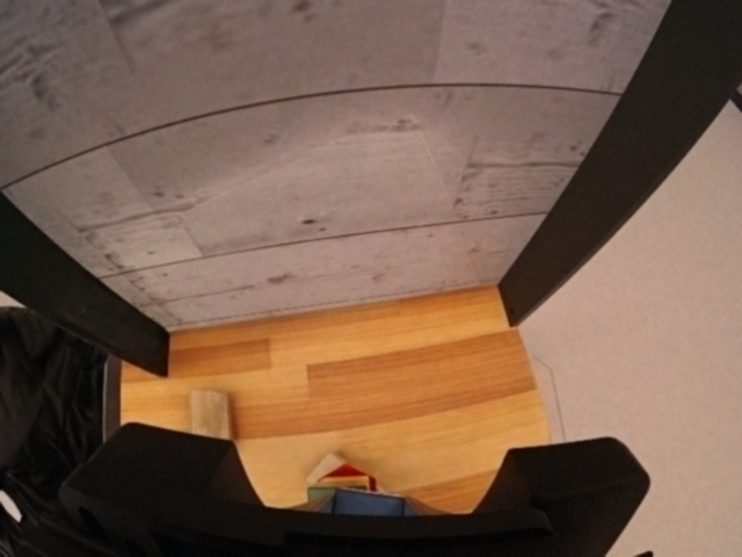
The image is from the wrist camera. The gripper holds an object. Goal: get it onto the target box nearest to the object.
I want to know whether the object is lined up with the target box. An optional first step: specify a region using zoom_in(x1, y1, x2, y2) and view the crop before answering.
zoom_in(280, 337, 500, 557)
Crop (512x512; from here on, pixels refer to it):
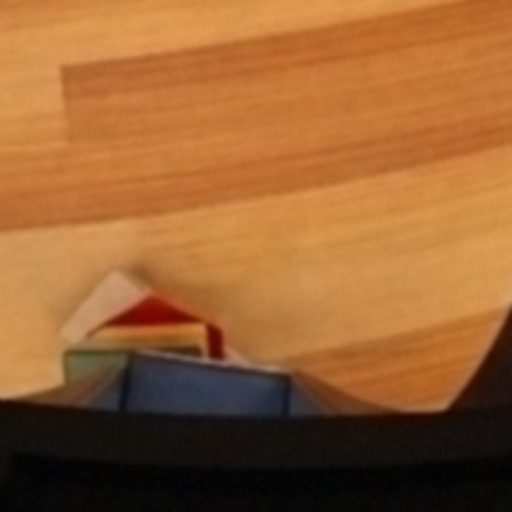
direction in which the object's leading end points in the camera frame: [-0.01, 0.52, 0.86]
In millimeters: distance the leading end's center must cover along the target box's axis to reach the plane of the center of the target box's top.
Unclear from nearly end-on: roughly 0 to 10 mm. A look from the side would help.
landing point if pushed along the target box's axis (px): (198, 423)
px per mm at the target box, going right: 4.9
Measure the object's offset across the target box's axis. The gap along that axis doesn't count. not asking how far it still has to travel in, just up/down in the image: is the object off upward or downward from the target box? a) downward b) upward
a
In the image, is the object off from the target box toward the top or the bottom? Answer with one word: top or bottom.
bottom
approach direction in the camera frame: [-0.01, 0.42, 0.91]
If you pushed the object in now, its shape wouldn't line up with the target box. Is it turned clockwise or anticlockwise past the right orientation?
It's turned clockwise past it.
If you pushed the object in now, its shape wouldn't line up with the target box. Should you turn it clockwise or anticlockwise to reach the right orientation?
Turn it anticlockwise.
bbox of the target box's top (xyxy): [61, 346, 210, 476]
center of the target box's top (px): (135, 413)
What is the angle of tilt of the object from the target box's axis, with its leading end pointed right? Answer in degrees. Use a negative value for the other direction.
-0.1
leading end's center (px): (198, 430)
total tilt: 6.0°
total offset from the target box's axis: 13.2 mm
